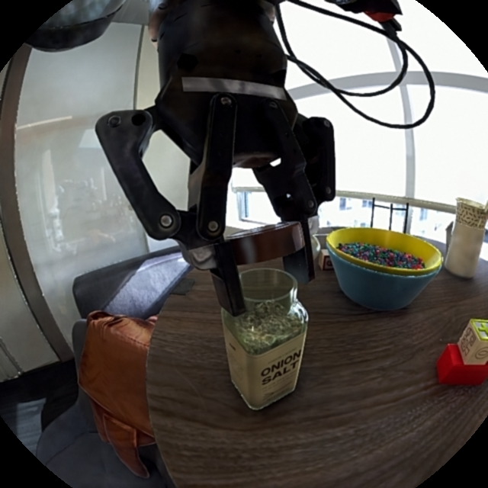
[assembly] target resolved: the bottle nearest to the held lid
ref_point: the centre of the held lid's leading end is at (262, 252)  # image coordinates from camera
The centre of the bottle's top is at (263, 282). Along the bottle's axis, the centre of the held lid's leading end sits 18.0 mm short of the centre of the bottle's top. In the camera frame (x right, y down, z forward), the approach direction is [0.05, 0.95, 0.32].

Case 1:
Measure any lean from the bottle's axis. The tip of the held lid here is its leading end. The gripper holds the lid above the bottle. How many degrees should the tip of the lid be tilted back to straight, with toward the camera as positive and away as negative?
-10°
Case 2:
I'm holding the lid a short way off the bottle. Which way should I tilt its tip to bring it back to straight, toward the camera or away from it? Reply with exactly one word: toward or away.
away
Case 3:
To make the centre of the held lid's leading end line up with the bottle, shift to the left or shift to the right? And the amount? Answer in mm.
Right, 0.3 mm
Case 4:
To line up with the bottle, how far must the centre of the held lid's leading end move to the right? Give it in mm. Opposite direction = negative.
+0.3
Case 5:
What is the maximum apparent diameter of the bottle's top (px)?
68 px
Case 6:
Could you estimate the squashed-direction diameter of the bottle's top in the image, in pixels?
34 px
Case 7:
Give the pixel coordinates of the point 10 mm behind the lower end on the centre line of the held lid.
(258, 234)
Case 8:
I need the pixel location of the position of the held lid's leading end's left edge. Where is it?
(221, 260)
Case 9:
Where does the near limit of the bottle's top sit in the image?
(263, 302)
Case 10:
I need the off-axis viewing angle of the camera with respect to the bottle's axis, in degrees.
61°
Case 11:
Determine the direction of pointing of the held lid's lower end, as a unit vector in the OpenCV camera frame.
[0.22, 0.97, 0.12]
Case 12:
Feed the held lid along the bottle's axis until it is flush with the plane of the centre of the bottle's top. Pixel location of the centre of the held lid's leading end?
(262, 282)
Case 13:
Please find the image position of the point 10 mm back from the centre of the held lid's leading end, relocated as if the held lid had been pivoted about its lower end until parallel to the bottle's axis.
(261, 234)
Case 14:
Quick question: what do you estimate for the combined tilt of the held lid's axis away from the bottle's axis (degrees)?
15°
